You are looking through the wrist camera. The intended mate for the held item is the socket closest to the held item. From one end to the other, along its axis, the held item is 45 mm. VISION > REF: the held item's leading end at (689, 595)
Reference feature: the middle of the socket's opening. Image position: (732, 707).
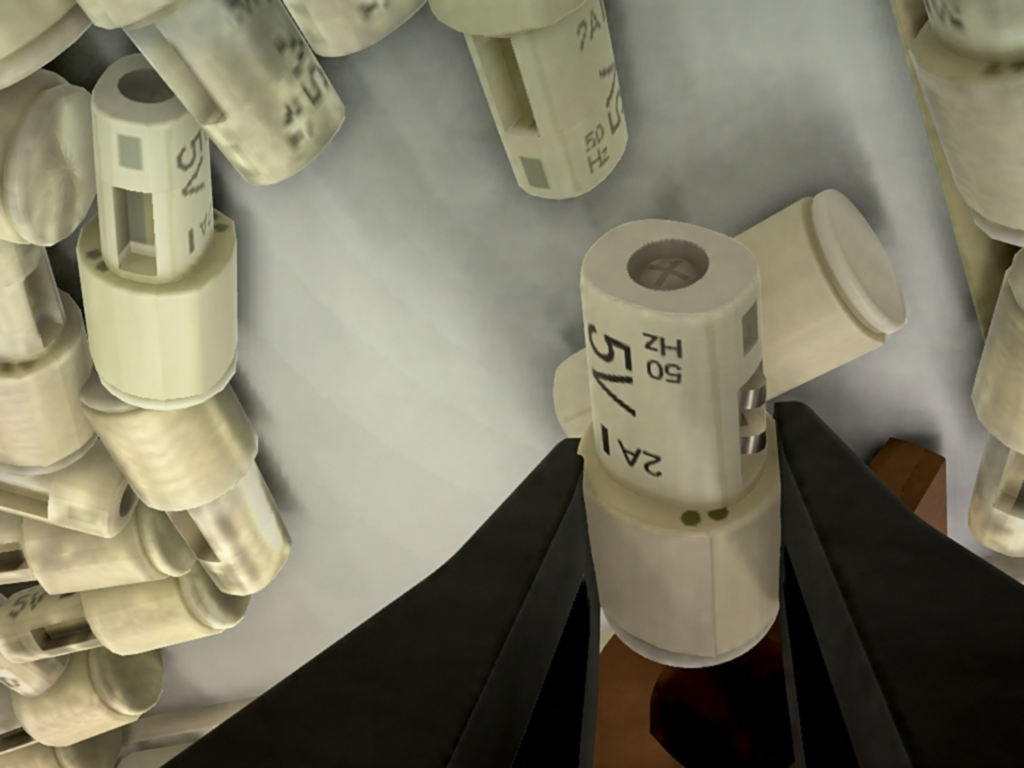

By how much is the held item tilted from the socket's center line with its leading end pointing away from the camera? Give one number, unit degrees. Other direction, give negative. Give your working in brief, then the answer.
If it were straight, the held item would be seen about 35° from end-on
It's seen about 36° from end-on
Its back end leans 36 - 35 = 1° away from the camera, so its leading end points towards the camera
=> -1
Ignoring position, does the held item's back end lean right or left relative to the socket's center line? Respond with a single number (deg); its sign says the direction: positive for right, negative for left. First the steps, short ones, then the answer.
Leading end at (689, 595)
30 mm back along its center line: (676, 394)
If it were straight, that would be at (636, 406)
The difference has a component of 41.8 px right
At about 11.25 px/mm, that's 41.8 / 11.25 = 3.7 mm
Its back end leans asin(3.7 / 30) = 7° that way, so its leading end points left
=> 7
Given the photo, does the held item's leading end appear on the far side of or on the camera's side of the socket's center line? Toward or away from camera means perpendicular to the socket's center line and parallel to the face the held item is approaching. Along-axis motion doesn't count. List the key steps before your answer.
Leading end at (689, 595), socket at (732, 707)
Gap along the axis ≈ 35.0 mm
Pushed straight in, it lands at (733, 751)
Its miss has a component of 43.9 px towards the camera
Scale that way ≈ 7.19 px/mm
Offset = 43.9 / 7.19 = 6.1 mm
=> Camera's side
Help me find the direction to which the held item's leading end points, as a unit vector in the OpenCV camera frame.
[0.14, 0.72, 0.68]
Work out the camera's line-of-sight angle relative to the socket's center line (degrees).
30 degrees
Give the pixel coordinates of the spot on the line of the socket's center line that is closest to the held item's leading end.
(689, 547)
